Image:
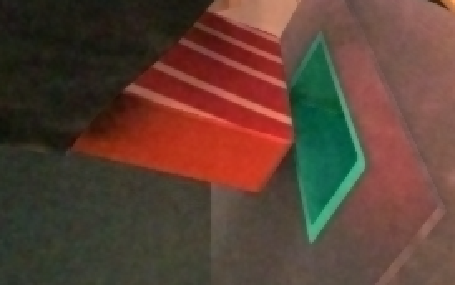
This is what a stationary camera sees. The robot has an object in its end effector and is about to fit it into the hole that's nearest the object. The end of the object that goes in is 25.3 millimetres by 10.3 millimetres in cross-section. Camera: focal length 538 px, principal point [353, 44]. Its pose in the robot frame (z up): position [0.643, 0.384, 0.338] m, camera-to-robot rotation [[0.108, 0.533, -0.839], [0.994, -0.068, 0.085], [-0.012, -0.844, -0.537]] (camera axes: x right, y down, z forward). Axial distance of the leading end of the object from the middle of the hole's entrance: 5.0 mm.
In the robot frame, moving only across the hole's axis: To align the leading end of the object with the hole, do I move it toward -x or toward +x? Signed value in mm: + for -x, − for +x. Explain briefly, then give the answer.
Move toward the bottom of the picture ≈ 0.3 mm, along [0.60, -0.36, -0.71]
Move away from the viewer ≈ -5.8 mm, along [-0.79, -0.38, -0.48]
x: 0.3 × 0.6 + -5.8 × -0.79 = 4.8 mm
Answer: -4.8
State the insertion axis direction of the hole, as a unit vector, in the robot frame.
[-0.10, 0.85, -0.51]
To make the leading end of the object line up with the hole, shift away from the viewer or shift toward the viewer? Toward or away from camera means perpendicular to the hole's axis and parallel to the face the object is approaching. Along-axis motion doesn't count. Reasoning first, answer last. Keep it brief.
Leading end at [272, 107], hole at [316, 123]
Gap along the axis ≈ 5.0 mm
Pushed straight in, it lands at [301, 116]
Its miss has a component of 15.6 px away from the viewer
Scale that way ≈ 2.67 px/mm
Offset = 15.6 / 2.67 = 5.8 mm
Answer: toward
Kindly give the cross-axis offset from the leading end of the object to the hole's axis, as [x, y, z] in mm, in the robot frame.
[4.8, 2.1, 2.6]
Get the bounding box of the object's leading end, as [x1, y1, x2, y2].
[253, 35, 298, 196]
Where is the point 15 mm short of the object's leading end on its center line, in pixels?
[173, 77]
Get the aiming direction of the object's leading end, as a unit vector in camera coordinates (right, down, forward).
[0.84, 0.33, 0.43]
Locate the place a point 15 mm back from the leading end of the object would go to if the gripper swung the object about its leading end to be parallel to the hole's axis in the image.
[173, 78]
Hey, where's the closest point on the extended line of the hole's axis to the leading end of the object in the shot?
[285, 113]
